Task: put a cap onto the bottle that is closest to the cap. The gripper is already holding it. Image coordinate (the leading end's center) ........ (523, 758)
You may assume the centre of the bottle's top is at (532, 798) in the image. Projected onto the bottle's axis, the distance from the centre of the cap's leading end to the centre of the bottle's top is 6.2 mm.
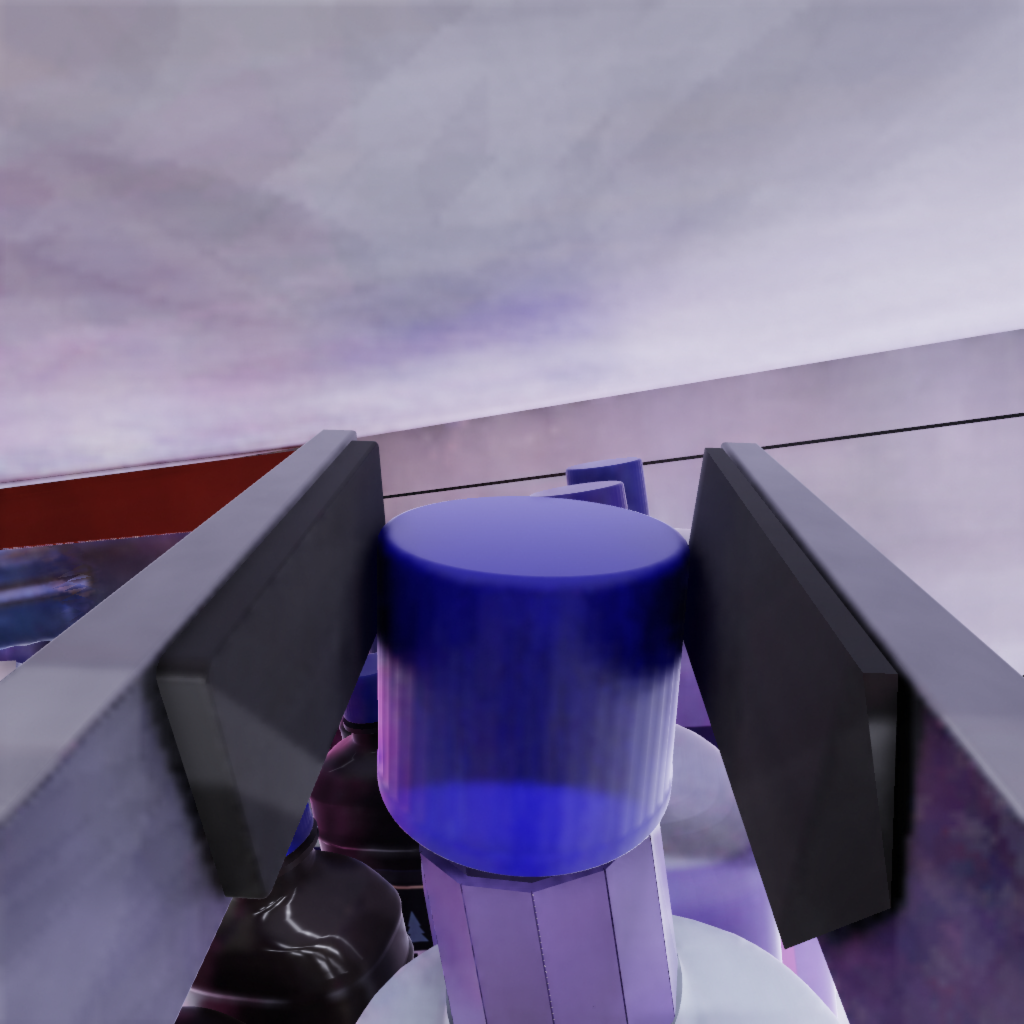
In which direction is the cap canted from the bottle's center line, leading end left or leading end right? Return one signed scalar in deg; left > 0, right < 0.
10.1

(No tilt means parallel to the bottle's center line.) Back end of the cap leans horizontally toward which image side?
Right
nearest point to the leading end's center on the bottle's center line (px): (526, 757)
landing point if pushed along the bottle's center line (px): (530, 799)
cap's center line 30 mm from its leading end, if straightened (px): (488, 546)
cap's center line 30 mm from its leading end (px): (531, 549)
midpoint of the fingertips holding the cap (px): (533, 528)
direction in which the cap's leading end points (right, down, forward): [-0.03, 0.97, 0.24]

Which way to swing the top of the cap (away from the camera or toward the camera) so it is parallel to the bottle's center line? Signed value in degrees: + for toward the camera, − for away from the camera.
-6.4

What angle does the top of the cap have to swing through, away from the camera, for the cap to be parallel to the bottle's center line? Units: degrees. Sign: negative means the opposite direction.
6.4
